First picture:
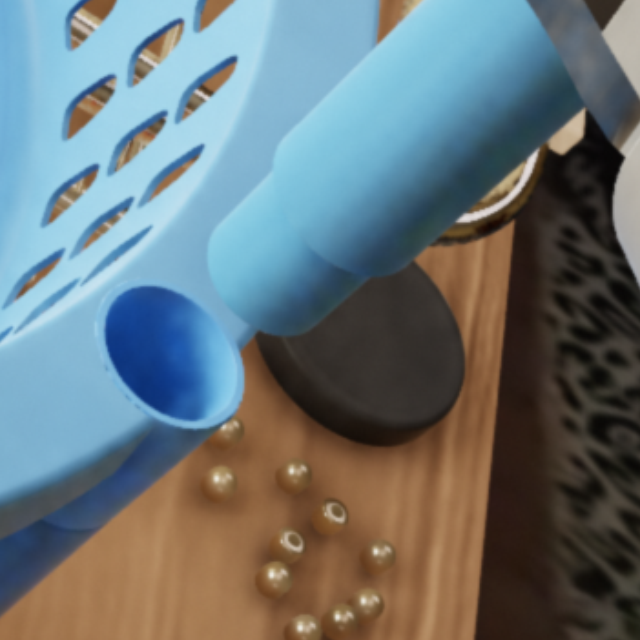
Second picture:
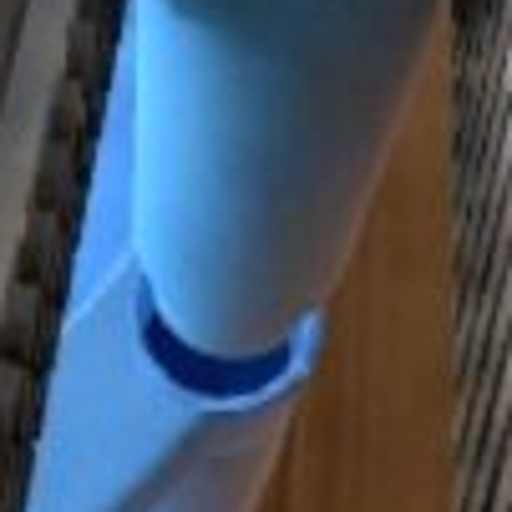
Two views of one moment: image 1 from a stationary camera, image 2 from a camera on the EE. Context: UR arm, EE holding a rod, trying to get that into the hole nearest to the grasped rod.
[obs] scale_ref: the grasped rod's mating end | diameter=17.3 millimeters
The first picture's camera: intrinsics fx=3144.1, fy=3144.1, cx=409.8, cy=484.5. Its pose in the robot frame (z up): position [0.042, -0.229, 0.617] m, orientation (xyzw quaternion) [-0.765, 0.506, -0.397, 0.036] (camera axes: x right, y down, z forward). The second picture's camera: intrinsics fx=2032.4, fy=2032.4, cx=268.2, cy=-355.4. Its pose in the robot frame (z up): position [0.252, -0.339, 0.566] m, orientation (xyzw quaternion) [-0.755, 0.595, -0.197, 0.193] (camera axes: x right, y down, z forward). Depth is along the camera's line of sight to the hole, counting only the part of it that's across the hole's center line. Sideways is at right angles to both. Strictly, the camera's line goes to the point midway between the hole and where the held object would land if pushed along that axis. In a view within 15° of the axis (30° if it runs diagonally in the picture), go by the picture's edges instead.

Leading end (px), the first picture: [263, 278]
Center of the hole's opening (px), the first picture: [171, 353]
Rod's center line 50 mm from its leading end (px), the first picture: [501, 55]
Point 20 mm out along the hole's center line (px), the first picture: [254, 275]
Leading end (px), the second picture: [234, 275]
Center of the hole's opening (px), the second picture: [224, 308]
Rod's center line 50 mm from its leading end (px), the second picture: [264, 115]
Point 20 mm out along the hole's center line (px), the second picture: [234, 261]
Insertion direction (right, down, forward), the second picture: [-0.07, 0.53, 0.85]
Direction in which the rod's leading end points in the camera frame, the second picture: [-0.06, 0.53, 0.85]
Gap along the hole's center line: 22.3 mm
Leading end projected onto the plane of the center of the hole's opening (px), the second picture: [223, 326]
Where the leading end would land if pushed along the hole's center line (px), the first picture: [170, 365]

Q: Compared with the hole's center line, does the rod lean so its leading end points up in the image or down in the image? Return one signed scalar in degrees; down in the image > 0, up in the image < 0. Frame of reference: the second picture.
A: 0

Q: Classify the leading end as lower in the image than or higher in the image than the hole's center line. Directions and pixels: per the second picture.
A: Lower

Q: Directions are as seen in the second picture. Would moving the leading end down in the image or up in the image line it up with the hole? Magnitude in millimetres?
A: Up, 2.0 mm
